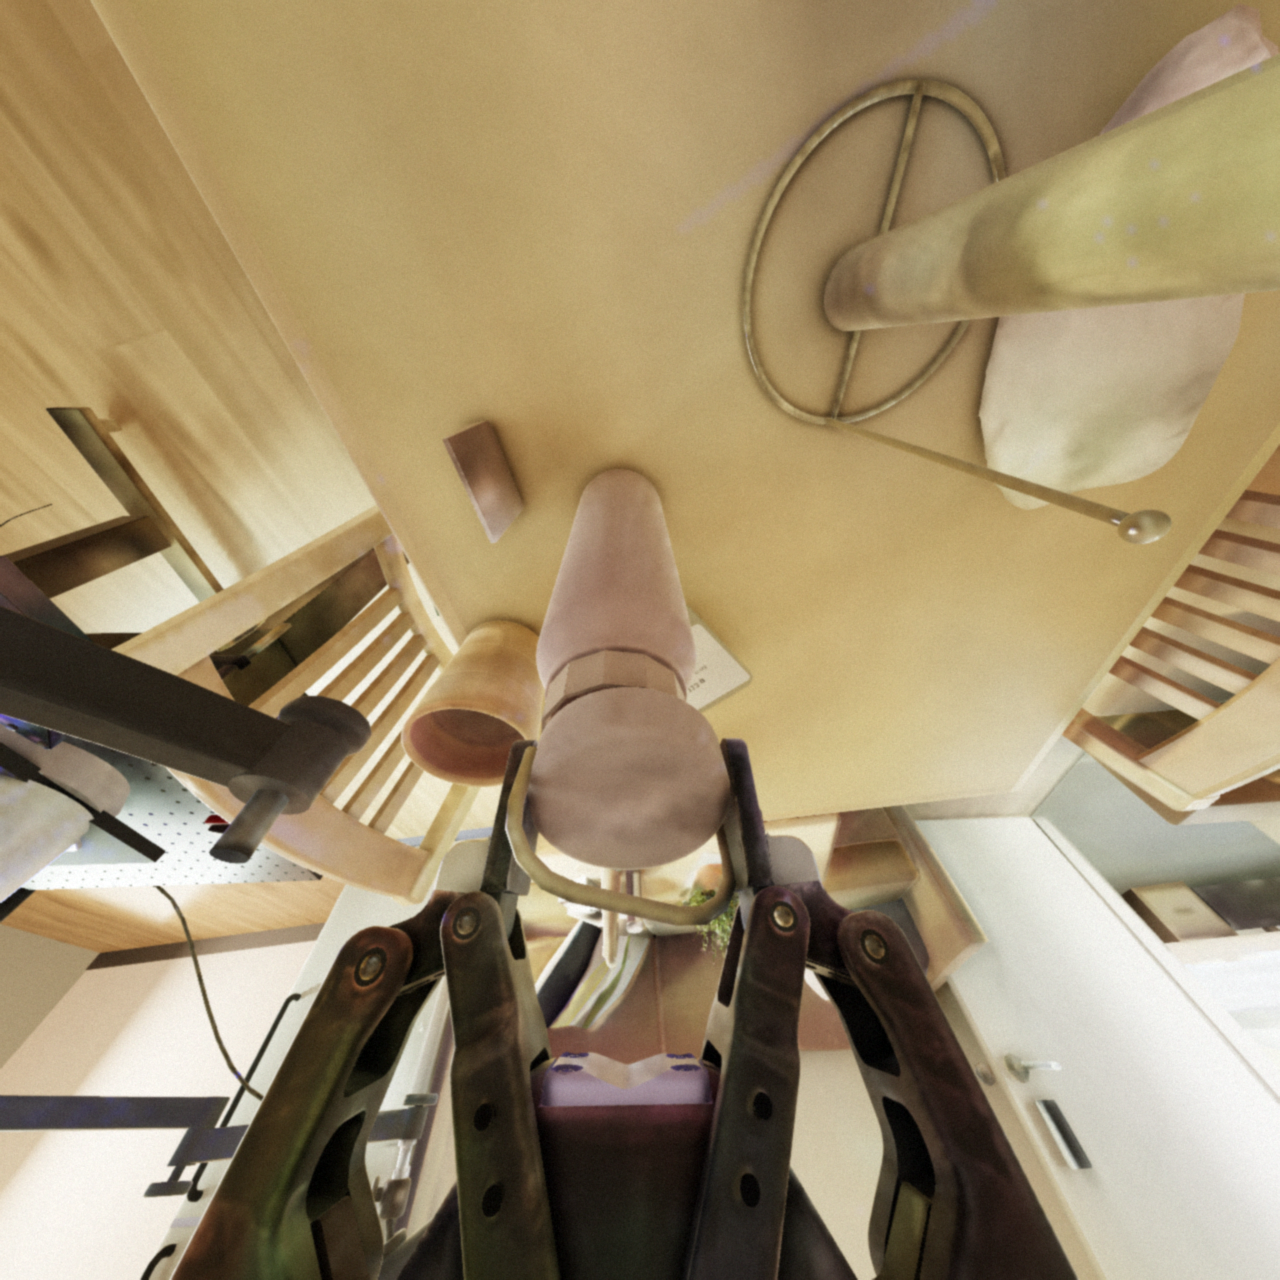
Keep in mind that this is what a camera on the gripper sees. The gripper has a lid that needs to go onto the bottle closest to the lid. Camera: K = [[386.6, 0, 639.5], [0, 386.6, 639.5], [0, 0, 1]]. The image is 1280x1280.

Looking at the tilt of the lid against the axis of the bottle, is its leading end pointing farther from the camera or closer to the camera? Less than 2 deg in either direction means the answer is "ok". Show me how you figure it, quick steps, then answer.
Leading end at (629, 760)
30 mm back along its center line: (628, 847)
If it were straight, that would be at (630, 856)
The difference has a component of 8.2 px closer to the camera
At about 1.82 px/mm, that's 8.2 / 1.82 = 4.5 mm
Its rear end leans asin(4.5 / 30) = 9° that way, so its leading end points farther from the camera
Final answer: farther
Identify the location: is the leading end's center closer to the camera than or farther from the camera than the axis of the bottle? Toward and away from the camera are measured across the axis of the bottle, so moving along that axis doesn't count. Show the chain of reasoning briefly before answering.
Leading end at (629, 760), bottle at (615, 738)
Gap along the axis ≈ 11.5 mm
Pushed straight on, it lands at (628, 733)
Its miss has a component of 5.1 px closer to the camera
Scale that way ≈ 1.86 px/mm
Offset = 5.1 / 1.86 = 2.7 mm
Final answer: closer
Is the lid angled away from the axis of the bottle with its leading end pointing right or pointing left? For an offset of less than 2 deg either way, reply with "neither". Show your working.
Leading end at (629, 760)
30 mm back along its center line: (628, 847)
If it were straight, that would be at (630, 856)
The difference has a component of 2.3 px left
At about 3.82 px/mm, that's 2.3 / 3.82 = 0.6 mm
Its rear end leans asin(0.6 / 30) = 1° that way, so its leading end points right
Final answer: neither
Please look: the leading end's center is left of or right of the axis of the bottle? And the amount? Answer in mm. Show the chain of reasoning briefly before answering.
Leading end at (629, 760), bottle at (615, 738)
Gap along the axis ≈ 11.5 mm
Pushed straight on, it lands at (628, 733)
Its miss has a component of 13.2 px right
Scale that way ≈ 2.84 px/mm
Offset = 13.2 / 2.84 = 4.6 mm
Final answer: 4.6 mm right
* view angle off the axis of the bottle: 51 deg
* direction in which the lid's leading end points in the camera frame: [-0.02, -0.47, 0.88]
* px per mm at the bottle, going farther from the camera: 1.8
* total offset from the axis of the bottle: 5.4 mm
